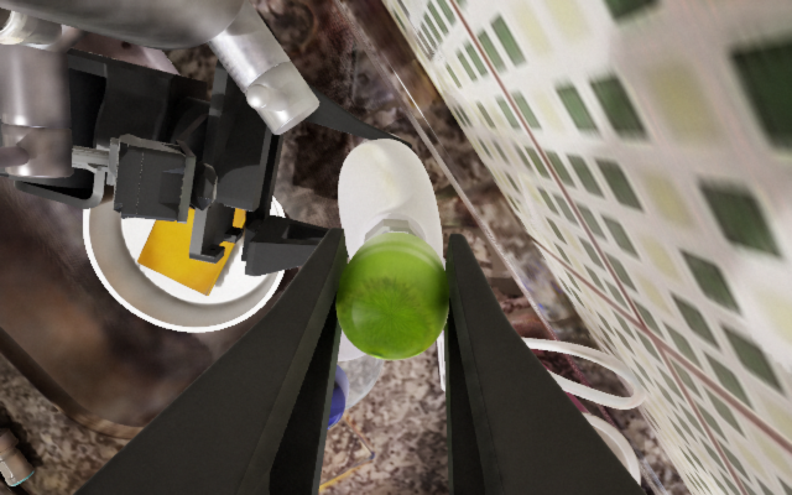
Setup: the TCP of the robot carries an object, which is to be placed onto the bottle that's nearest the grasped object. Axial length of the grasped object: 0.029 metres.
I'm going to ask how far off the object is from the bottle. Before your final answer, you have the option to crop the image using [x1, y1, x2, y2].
[290, 170, 470, 350]
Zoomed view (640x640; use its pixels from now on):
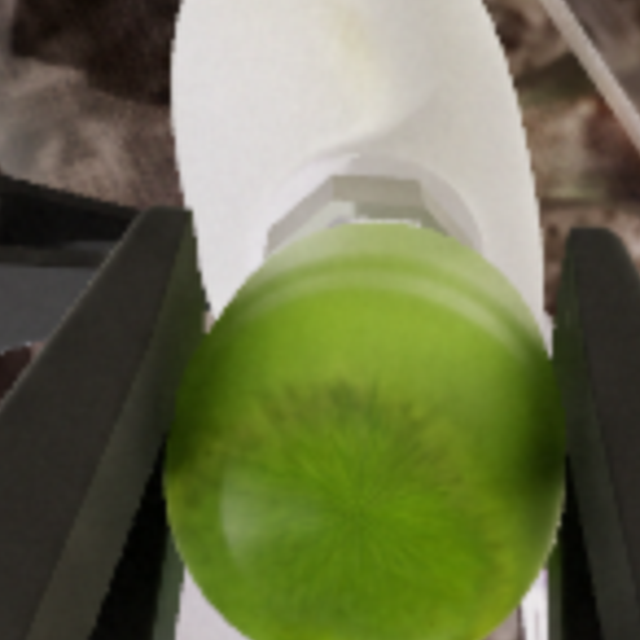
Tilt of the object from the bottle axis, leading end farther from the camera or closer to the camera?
farther
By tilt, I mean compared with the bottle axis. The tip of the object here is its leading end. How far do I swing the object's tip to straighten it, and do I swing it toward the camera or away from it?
4°, toward the camera
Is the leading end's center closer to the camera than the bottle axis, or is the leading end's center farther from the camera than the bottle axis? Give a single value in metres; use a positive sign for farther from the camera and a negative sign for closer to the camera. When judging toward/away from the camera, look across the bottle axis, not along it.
-0.0003
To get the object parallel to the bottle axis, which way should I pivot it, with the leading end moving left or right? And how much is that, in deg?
3 deg left
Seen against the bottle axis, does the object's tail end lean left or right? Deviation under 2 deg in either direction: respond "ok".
left
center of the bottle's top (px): (370, 311)
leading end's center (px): (378, 392)
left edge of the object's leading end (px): (204, 396)
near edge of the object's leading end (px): (372, 219)
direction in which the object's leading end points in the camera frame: [0.04, -0.18, 0.98]
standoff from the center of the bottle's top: 0.0232 m
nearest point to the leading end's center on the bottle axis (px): (373, 396)
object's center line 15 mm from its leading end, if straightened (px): (381, 464)
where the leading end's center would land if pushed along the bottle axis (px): (374, 308)
